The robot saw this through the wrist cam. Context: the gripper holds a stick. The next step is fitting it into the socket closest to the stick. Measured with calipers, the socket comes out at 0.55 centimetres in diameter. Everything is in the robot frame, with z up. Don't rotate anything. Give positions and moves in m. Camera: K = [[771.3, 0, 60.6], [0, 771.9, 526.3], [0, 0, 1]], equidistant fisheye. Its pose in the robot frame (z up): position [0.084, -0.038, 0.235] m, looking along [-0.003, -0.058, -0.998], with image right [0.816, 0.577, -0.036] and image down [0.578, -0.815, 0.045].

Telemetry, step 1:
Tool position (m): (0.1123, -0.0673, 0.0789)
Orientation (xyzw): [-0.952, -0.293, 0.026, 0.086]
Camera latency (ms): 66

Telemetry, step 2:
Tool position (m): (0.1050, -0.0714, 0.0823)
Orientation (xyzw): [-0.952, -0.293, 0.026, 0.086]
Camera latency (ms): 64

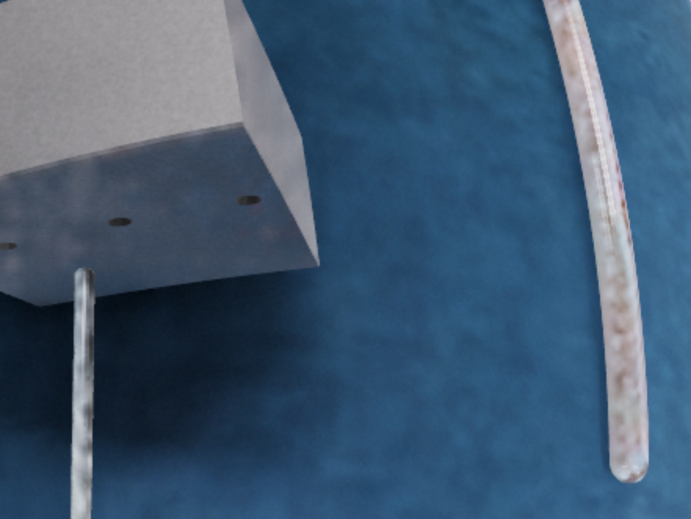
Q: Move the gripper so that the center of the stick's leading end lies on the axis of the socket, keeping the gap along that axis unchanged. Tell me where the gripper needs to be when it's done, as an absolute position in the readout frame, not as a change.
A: (0.1115, -0.0662, 0.0841)
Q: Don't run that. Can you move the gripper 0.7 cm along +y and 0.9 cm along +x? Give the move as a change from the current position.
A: (0.0090, 0.0070, 0.0000)
